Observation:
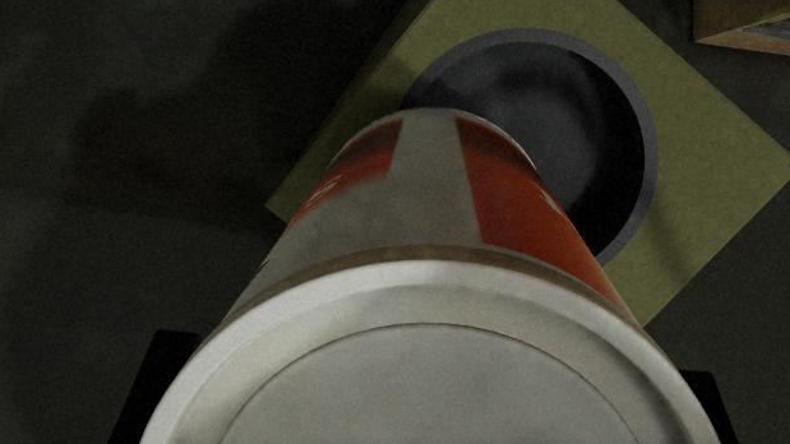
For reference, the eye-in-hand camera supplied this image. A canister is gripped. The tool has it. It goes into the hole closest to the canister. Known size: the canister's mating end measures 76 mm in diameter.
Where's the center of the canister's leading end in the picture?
(430, 223)
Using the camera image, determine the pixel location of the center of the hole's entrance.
(520, 165)
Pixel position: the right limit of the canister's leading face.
(548, 224)
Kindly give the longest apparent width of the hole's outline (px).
246
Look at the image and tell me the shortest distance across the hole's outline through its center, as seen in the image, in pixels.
238
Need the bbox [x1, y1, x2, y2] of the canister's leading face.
[314, 106, 548, 333]
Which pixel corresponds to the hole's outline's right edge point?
(644, 167)
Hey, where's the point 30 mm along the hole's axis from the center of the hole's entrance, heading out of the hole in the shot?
(527, 185)
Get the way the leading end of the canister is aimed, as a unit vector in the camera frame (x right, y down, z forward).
[0.03, -0.22, 0.97]
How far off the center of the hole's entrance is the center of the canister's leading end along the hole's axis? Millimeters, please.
Can't tell exactly when looking along the axis: about 0 to 19 mm. A look from the side would help.
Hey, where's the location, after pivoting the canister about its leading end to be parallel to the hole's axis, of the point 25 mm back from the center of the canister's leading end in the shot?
(428, 244)
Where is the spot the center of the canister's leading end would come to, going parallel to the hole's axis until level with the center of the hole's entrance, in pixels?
(431, 221)
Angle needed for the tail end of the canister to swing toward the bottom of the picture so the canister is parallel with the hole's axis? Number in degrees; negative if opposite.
+1
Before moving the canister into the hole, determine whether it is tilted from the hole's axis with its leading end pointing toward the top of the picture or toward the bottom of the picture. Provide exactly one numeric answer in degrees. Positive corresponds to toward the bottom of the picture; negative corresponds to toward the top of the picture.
+1
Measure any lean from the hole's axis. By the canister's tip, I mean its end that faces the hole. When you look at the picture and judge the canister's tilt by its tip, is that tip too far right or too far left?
The tip is too far left.
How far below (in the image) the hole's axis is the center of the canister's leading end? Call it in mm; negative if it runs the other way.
+19
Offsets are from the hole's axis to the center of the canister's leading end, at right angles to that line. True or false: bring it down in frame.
False
